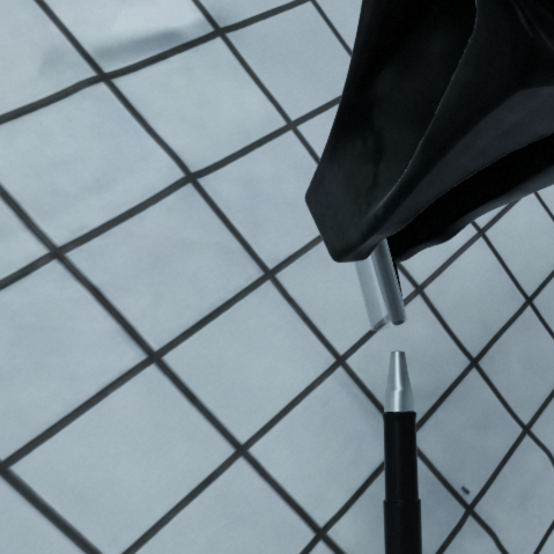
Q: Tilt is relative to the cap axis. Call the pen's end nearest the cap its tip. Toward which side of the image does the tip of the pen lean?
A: Right
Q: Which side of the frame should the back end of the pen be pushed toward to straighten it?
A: Right
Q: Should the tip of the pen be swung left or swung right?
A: It should be swung left.
